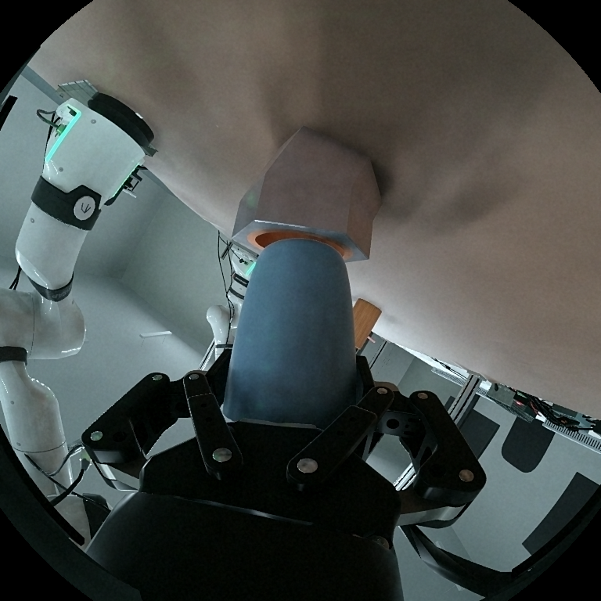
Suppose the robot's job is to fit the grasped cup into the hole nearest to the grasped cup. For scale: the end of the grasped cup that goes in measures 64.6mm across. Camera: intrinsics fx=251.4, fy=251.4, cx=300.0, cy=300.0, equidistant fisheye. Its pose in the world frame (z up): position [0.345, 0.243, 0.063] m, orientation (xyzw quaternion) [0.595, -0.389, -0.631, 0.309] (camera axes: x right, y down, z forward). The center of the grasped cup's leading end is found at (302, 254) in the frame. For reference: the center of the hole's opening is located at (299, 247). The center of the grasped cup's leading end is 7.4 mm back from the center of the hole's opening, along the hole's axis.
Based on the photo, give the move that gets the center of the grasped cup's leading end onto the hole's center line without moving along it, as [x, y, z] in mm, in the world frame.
[-11.8, 4.0, 1.6]
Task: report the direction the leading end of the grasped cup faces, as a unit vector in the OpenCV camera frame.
[0.08, -0.96, 0.27]
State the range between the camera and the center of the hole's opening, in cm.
18.4 cm
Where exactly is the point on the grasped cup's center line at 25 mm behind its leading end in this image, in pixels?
(299, 289)
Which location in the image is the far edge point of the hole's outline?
(298, 257)
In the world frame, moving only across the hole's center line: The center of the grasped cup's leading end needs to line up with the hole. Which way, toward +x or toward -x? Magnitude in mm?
Unclear from this view: probably between 17.0 mm -x and 6.0 mm -x. I'd look again from closer, or from another side.
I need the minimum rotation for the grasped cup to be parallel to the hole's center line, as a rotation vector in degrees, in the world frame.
[-6, -11, -4]
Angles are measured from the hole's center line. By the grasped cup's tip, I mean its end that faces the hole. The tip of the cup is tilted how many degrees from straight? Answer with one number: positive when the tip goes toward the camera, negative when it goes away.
-12.6°
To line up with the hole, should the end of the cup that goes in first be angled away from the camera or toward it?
toward
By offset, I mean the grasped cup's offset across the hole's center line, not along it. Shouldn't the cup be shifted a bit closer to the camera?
No
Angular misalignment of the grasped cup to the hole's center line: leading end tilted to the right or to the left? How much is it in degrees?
3.9 degrees left
